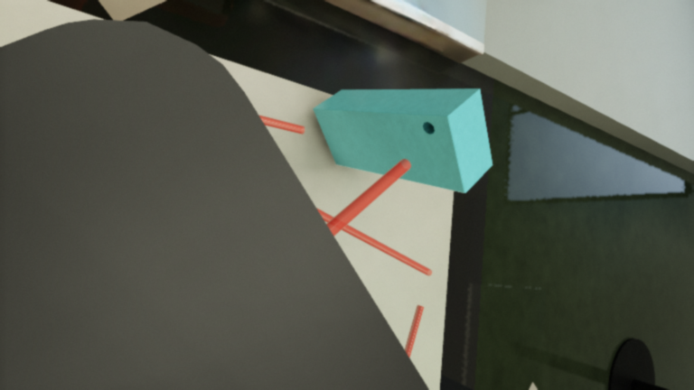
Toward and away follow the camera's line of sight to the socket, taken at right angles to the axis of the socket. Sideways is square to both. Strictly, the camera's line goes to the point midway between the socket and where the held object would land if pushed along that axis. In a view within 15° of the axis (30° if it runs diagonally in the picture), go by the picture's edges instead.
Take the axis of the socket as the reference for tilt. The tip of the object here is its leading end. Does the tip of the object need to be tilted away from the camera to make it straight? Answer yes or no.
no

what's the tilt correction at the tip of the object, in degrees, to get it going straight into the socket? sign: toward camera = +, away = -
+5°

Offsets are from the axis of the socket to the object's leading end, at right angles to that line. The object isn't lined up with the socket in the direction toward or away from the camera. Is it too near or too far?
Too near

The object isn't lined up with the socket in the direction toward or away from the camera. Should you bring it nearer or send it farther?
Farther

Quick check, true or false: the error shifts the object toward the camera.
True

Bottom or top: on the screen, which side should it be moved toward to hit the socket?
top

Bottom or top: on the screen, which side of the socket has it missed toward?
bottom
